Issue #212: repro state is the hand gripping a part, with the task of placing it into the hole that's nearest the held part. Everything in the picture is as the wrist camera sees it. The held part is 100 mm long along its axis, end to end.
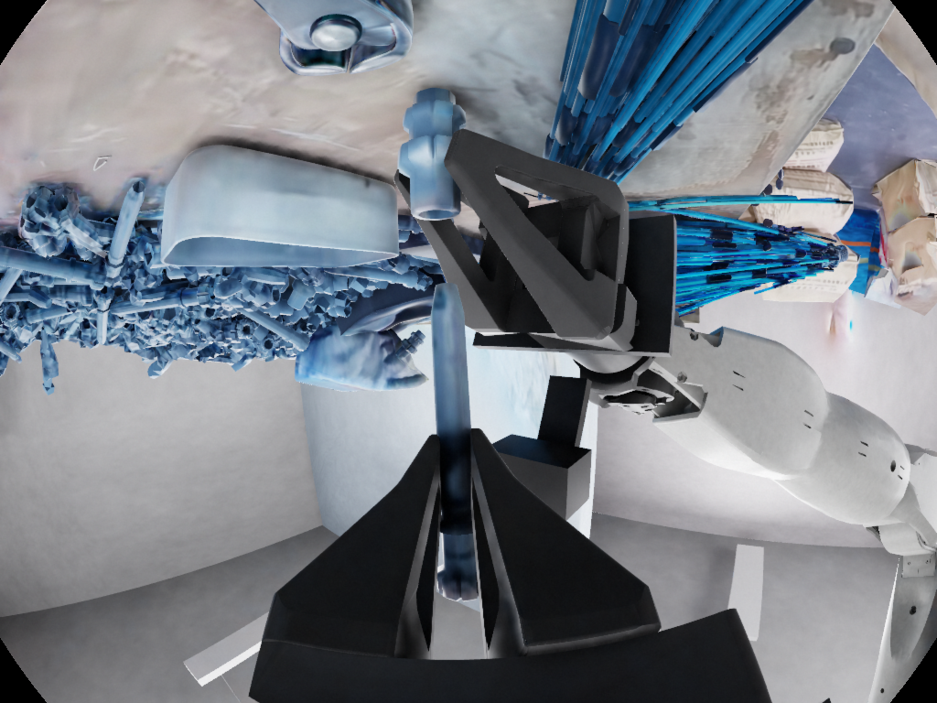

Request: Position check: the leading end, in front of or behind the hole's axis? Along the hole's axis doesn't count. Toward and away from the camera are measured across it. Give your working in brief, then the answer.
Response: Leading end at [445, 285], hole at [436, 214]
Gap along the axis ≈ 21.7 mm
Pushed straight in, it lands at [443, 218]
Its miss has a component of 4.9 px away from the viewer
Scale that way ≈ 0.81 px/mm
Offset = 4.9 / 0.81 = 6.0 mm
Final answer: Behind
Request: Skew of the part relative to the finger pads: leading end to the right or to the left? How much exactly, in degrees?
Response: Left, 3°
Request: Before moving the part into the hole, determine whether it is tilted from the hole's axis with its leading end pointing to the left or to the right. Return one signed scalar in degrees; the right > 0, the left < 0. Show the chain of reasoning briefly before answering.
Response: Leading end at [445, 285]
50 mm back along its center line: [455, 447]
If it were straight, that would be at [453, 439]
The difference has a component of 0.8 px to the right
At about 3.15 px/mm, that's 0.8 / 3.15 = 0.3 mm
Its tail end leans asin(0.3 / 50) = 0° that way
Final answer: 0
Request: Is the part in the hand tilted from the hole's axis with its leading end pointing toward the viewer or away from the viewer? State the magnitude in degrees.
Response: Away, 11°
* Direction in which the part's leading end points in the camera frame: [-0.06, -0.99, 0.09]
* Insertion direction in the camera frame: [-0.04, -0.99, -0.10]
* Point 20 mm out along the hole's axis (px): [438, 278]
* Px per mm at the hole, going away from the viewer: 0.9
